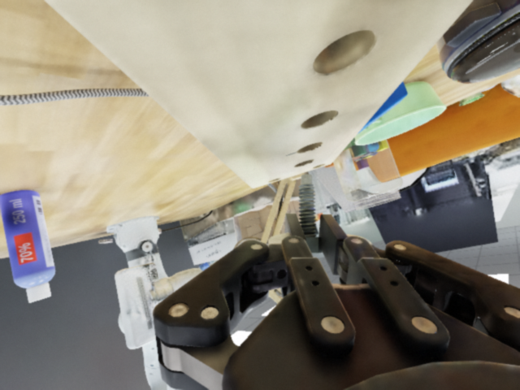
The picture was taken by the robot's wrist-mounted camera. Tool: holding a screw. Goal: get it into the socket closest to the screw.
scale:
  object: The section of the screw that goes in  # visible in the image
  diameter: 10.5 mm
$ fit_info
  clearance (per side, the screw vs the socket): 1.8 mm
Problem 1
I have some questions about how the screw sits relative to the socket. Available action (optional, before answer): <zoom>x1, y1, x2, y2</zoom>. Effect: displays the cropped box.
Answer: <zoom>260, 140, 360, 240</zoom>
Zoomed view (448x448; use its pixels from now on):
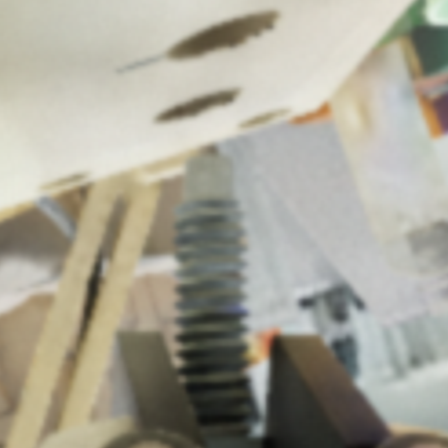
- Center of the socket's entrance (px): [198, 106]
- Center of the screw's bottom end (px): [208, 158]
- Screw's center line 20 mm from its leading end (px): [211, 290]
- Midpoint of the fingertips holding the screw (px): [211, 396]
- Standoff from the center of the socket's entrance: 8 mm
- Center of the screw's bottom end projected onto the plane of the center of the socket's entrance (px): [192, 108]
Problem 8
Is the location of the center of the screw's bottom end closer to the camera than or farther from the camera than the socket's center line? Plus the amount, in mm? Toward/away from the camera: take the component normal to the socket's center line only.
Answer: Hard to tell from this view: somewhere between 4 mm closer and 10 mm farther. A closer look or another angle would help.
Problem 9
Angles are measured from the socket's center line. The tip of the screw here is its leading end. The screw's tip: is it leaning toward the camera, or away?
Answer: away
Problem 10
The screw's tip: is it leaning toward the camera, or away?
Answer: away
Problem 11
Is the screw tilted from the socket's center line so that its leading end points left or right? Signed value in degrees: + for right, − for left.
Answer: 16
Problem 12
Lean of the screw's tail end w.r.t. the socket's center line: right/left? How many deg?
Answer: 16° left
